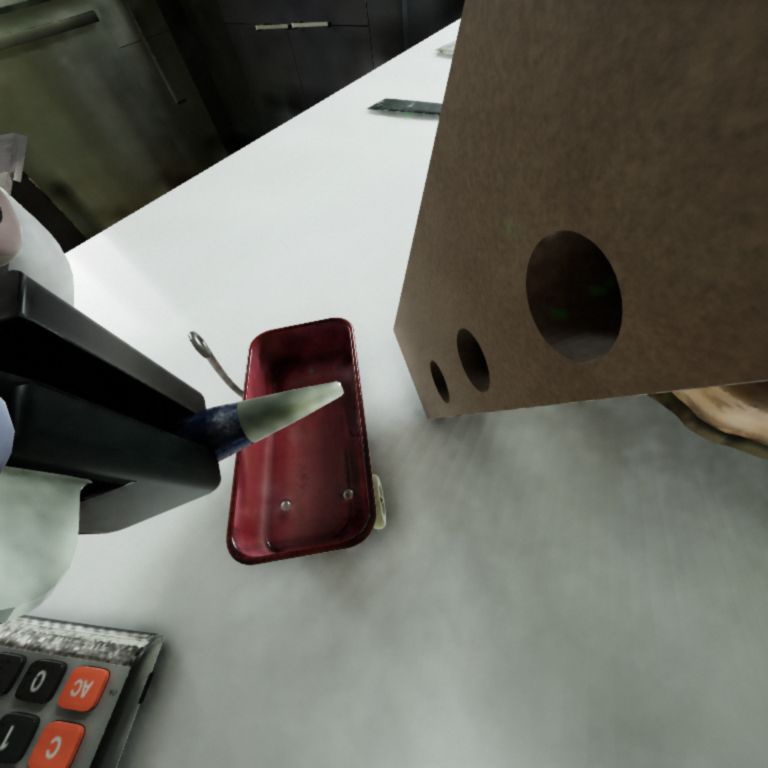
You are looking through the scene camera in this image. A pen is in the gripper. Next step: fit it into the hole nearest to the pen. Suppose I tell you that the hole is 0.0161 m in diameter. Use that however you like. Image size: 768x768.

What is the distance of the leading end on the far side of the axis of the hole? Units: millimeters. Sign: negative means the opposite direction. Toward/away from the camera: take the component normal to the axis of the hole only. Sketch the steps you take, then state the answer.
Leading end at (342, 387), hole at (472, 360)
Gap along the axis ≈ 30.3 mm
Pushed straight in, it lands at (483, 336)
Its miss has a component of 19.4 px to the near side
Scale that way ≈ 1.71 px/mm
Offset = 19.4 / 1.71 = 11.3 mm
Answer: -11.3

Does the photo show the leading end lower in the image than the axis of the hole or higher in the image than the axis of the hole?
higher

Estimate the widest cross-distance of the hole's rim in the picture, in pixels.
68

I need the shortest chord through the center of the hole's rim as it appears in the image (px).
24

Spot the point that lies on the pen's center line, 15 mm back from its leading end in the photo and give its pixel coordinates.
(268, 414)

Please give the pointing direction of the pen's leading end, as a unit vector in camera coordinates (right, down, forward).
[0.94, -0.34, 0.07]

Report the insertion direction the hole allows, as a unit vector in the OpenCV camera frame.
[0.94, -0.34, 0.08]

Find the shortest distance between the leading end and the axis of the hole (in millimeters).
12.1
